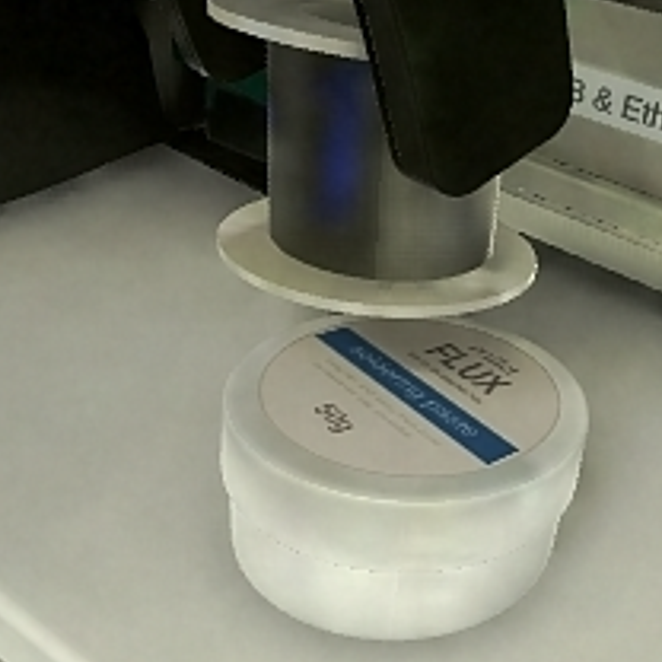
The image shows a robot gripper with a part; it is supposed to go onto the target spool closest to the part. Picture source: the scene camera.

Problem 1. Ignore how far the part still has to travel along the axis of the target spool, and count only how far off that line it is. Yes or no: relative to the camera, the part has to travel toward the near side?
No
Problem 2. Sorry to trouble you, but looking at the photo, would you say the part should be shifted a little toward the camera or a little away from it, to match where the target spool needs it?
away
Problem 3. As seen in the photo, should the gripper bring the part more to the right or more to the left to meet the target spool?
It should bring it more to the right.
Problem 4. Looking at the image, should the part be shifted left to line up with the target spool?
No
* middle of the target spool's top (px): (416, 385)
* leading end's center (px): (383, 249)
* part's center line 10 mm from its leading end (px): (388, 184)
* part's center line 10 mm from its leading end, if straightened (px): (388, 184)
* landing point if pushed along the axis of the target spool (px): (370, 408)
